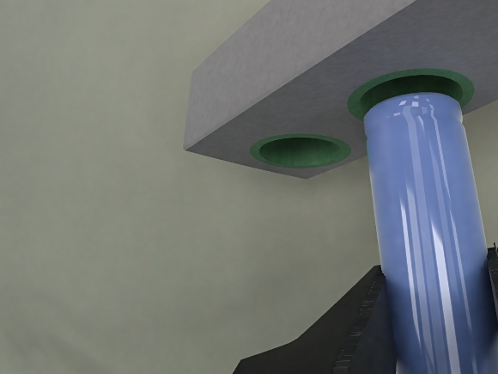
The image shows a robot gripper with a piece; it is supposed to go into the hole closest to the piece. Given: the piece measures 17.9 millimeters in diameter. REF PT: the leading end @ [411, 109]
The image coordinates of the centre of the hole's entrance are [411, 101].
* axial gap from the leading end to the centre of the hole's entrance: 2.9 mm
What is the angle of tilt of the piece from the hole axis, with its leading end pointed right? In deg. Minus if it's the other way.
-1
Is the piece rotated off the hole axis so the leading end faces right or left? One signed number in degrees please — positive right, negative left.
-1
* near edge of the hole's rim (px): [407, 75]
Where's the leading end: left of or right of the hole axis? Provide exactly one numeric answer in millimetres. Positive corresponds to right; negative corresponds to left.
-0.2
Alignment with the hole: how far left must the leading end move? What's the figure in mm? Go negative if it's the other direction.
-0.2
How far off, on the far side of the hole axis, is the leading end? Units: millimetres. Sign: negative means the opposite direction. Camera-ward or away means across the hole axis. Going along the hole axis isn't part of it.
-2.4
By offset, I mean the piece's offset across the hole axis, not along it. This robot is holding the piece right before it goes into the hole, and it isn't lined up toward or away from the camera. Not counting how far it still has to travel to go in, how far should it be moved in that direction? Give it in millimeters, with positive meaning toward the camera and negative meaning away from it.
-2.4 mm
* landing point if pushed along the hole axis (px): [409, 95]
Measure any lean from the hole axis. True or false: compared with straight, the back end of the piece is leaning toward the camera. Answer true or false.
false
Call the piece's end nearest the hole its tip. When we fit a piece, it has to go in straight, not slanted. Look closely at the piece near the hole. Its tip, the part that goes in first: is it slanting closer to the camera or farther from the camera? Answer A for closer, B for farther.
A
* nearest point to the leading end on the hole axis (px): [413, 114]
